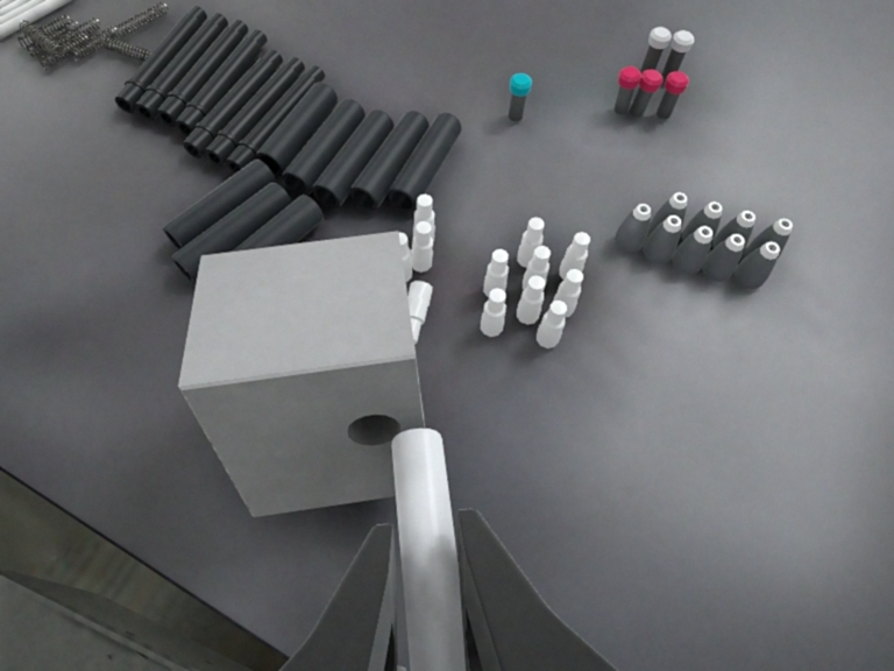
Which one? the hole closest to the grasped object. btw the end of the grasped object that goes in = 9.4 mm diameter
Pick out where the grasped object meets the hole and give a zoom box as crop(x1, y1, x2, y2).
crop(280, 360, 580, 660)
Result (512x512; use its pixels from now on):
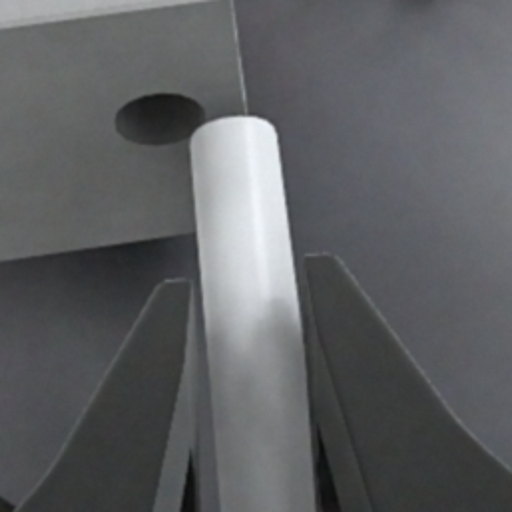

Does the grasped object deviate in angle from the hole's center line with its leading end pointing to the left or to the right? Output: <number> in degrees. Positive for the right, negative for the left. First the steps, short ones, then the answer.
Leading end at (233, 134)
30 mm back along its center line: (263, 420)
If it were straight, that would be at (267, 404)
The difference has a component of 4.4 px to the left
At about 10.66 px/mm, that's 4.4 / 10.66 = 0.4 mm
Its back end leans asin(0.4 / 30) = 1° that way, so its leading end points to the right
Final answer: 1

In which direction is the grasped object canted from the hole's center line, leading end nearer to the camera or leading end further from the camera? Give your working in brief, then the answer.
If it were straight, the grasped object would be seen about 56° from end-on
It's seen about 66° from end-on
Its back end leans 66 - 56 = 10° further from the camera, so its leading end points nearer to the camera
Final answer: nearer

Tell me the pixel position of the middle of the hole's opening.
(159, 120)

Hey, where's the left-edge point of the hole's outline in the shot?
(113, 125)

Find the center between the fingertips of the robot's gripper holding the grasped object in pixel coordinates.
(248, 317)

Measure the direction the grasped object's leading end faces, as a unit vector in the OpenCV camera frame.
[-0.12, -0.83, 0.54]

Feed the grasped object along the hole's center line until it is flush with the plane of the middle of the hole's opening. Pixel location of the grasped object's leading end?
(230, 113)
